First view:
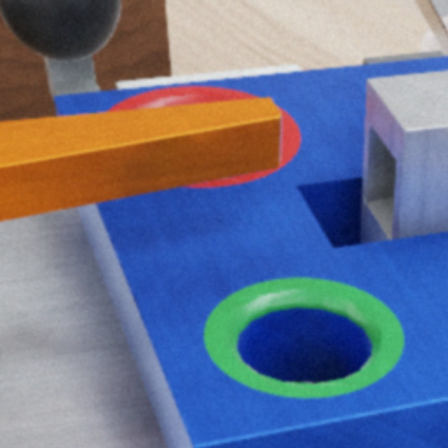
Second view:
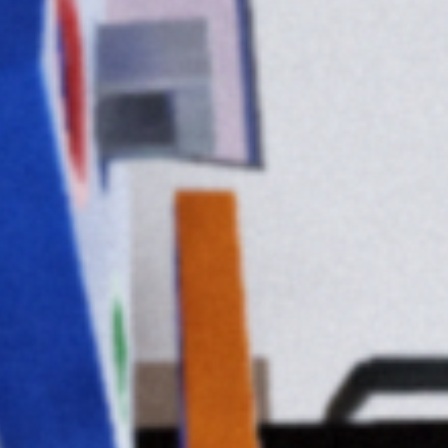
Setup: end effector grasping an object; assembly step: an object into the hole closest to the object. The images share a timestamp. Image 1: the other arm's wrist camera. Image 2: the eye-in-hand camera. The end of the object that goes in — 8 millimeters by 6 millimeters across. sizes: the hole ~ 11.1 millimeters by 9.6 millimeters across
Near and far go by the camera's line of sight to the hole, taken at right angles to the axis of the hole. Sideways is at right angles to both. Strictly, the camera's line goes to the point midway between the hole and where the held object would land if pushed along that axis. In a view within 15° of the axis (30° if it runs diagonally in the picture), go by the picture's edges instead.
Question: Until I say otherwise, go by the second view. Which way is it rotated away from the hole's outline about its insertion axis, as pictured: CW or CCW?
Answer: CW
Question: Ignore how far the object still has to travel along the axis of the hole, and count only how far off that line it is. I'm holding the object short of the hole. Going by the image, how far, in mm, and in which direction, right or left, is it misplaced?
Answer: 10 mm, right
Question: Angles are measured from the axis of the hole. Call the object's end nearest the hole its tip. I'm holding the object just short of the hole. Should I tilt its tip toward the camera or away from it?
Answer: Away from the camera.
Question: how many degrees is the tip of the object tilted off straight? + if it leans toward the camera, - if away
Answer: +7°
